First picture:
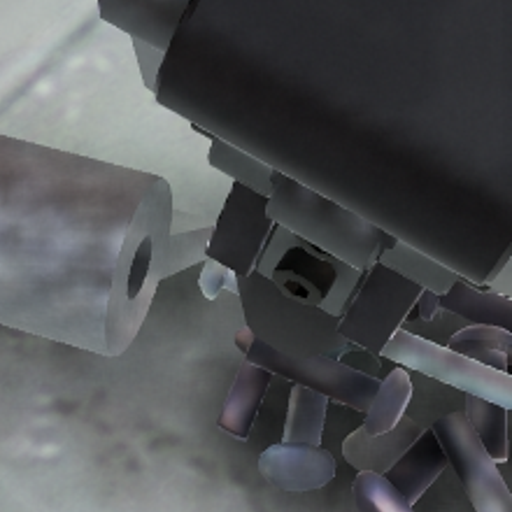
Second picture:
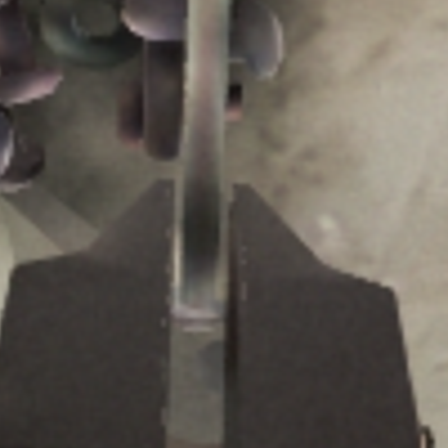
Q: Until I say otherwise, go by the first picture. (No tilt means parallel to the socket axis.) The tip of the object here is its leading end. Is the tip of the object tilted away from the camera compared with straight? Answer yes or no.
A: yes
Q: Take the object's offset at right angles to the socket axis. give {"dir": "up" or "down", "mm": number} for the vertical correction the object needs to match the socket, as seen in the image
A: {"dir": "down", "mm": 2.5}
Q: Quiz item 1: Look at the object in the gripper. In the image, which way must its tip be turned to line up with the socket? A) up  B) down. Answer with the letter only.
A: B
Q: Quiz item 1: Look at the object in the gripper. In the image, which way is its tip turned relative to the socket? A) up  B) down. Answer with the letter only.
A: A
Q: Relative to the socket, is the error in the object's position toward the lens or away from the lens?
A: Away from the lens
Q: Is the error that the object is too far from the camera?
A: Yes
